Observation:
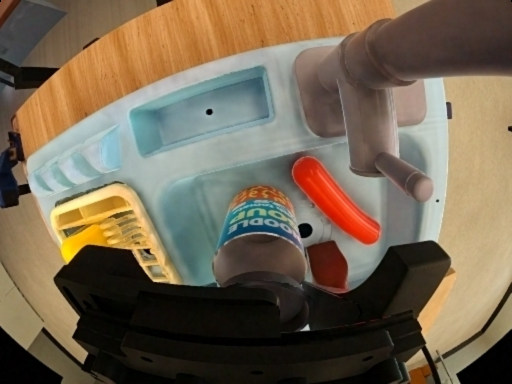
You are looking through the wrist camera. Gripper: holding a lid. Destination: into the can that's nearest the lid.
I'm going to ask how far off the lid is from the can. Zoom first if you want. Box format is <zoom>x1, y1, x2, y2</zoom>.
<zoom>130, 194, 320, 384</zoom>
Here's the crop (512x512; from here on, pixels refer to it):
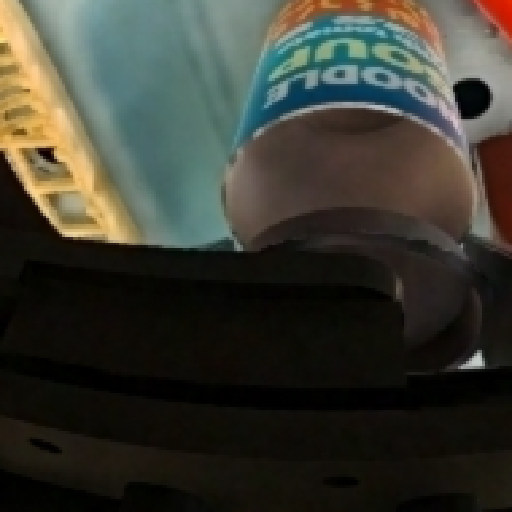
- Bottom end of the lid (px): [351, 294]
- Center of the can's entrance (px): [349, 210]
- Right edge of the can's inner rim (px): [473, 210]
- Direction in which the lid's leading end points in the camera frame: [0.00, -0.37, 0.93]
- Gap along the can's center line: 12 mm
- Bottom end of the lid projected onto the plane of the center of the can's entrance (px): [351, 259]
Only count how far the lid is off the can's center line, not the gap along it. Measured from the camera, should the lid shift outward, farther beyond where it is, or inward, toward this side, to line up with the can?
Inward
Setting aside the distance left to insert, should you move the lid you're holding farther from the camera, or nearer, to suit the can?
Nearer
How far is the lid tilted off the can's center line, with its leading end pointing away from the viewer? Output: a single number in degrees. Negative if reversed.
-1
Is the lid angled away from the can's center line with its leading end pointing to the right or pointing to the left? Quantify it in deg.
2° left
